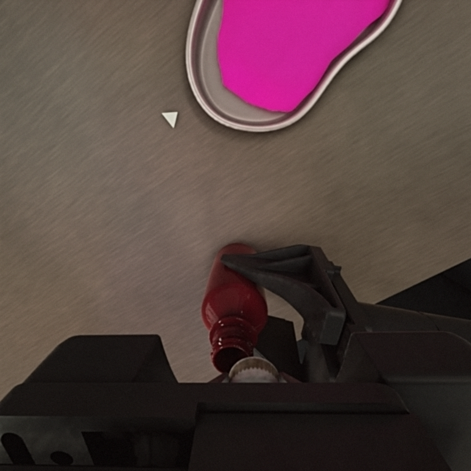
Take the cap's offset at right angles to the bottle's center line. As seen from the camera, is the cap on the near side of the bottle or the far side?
far
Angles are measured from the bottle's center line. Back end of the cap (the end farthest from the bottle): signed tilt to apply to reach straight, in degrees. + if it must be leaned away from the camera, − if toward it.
12.1°
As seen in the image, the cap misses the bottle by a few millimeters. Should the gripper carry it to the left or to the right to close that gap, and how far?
To the left, 13.4 mm
